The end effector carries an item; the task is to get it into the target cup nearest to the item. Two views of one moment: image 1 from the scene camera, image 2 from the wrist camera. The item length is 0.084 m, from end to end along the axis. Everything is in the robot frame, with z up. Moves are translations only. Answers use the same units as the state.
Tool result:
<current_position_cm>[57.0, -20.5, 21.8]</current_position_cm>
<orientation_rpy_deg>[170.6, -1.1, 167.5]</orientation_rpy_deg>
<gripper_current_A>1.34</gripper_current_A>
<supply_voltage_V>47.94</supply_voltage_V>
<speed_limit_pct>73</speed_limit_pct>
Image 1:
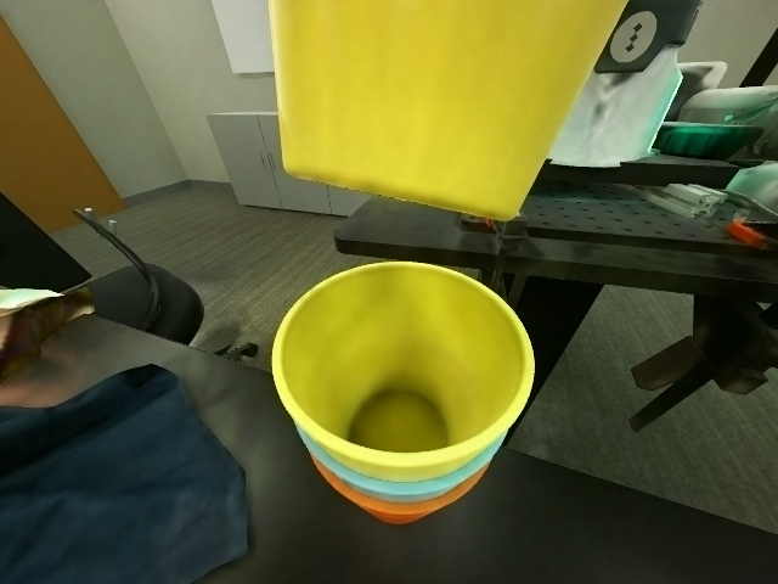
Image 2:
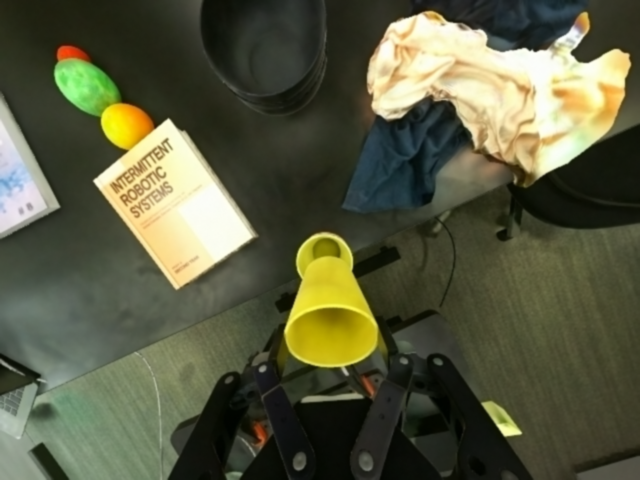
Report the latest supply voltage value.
47.94 V
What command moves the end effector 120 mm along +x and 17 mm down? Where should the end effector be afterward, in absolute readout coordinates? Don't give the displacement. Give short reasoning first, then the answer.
Now at [57.0, -20.5, 21.8]
Move by [12.0, 0.0, -1.7]
x: 57.0 + 12.0 = 69.0
y: -20.5 + 0.0 = -20.5
z: 21.8 - 1.7 = 20.1
So: [69.0, -20.5, 20.1]
